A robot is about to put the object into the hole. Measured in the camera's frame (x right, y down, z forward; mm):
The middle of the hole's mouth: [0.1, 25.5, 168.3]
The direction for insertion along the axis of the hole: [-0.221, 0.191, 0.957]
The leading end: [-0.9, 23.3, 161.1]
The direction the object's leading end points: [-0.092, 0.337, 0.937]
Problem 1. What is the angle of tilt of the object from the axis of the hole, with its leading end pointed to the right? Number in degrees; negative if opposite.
+7
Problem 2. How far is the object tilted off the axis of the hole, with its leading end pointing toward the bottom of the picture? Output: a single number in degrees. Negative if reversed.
+8
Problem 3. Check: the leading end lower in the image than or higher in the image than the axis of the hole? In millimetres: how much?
1 mm higher
